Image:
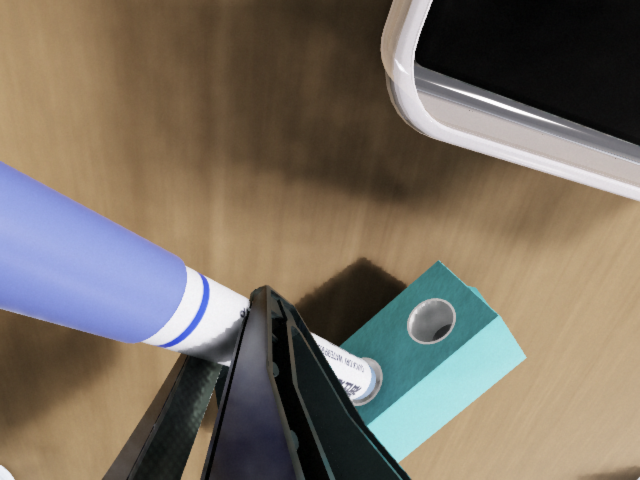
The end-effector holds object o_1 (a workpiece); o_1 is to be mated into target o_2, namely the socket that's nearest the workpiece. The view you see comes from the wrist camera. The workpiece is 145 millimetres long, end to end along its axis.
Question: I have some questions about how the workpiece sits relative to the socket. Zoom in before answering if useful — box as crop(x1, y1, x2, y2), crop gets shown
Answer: crop(310, 340, 410, 440)
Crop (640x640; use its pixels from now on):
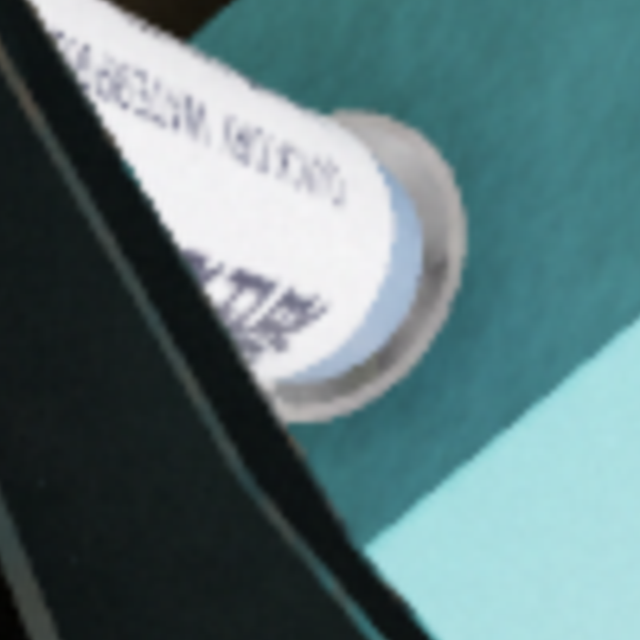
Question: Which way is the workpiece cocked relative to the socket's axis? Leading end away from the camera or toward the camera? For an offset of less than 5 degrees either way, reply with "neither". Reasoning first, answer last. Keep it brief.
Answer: If it were straight, the workpiece would be seen about 33° from end-on
It's seen about 25° from end-on
Its tail end leans 33 - 25 = 8° toward the camera, so its leading end points away from the camera
Answer: away
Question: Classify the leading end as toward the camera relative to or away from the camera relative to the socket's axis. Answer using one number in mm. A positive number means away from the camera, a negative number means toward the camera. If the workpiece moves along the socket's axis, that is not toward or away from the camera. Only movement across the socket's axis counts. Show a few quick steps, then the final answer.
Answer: Leading end at [316, 263], socket at [320, 262]
Gap along the axis ≈ 3.6 mm
Pushed straight in, it lands at [343, 279]
Its miss has a component of 28.1 px toward the camera
Scale that way ≈ 13.36 px/mm
Offset = 28.1 / 13.36 = 2.1 mm
Answer: -2.1
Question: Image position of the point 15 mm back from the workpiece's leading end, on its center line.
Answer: [215, 224]
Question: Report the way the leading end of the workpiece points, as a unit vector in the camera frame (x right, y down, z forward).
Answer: [0.48, 0.43, 0.76]
